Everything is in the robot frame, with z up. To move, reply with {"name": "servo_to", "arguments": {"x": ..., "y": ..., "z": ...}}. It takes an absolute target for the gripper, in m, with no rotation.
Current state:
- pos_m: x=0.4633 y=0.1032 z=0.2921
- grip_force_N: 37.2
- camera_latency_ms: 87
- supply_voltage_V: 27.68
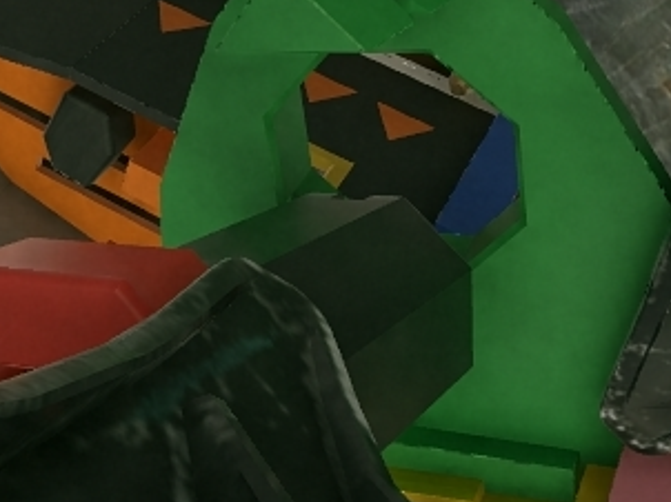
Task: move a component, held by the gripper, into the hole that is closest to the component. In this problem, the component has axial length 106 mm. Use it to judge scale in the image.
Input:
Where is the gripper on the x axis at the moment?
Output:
0.4633 m
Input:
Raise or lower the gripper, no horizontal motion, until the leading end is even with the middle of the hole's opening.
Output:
{"name": "servo_to", "arguments": {"x": 0.4633, "y": 0.1032, "z": 0.2794}}
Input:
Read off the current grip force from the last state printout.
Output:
37.2 N
